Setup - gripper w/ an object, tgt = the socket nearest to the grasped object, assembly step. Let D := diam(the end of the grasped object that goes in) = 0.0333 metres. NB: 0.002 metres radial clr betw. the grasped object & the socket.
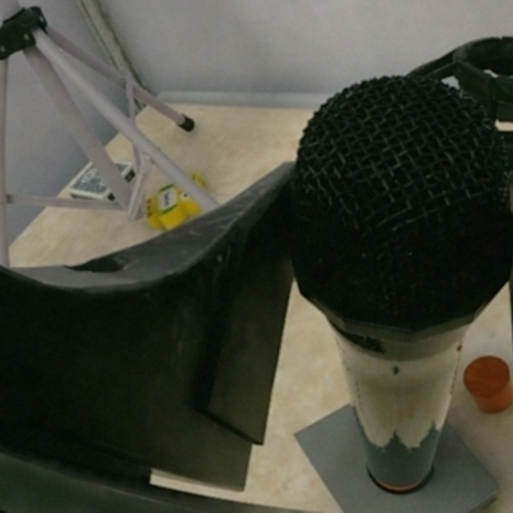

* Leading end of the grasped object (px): (399, 462)
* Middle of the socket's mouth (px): (400, 462)
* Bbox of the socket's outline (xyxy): [366, 431, 435, 494]
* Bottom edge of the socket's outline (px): (400, 495)

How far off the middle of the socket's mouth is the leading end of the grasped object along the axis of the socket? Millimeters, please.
Can't tell exactly when looking along the axis: probably 1 to 36 mm. A look from the side would help.
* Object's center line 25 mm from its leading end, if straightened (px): (398, 453)
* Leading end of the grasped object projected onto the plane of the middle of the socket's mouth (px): (399, 465)
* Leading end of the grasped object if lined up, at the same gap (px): (400, 459)

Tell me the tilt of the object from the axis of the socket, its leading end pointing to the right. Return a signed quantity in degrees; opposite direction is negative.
-1

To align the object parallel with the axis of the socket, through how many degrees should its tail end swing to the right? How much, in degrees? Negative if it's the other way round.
-1

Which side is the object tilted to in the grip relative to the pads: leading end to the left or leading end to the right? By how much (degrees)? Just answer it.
0°

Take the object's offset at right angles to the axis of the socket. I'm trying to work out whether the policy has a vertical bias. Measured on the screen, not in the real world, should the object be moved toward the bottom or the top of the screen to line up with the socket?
Top

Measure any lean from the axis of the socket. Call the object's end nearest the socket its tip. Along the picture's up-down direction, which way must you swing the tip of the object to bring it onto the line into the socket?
Upward

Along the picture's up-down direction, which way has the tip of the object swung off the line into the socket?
Downward
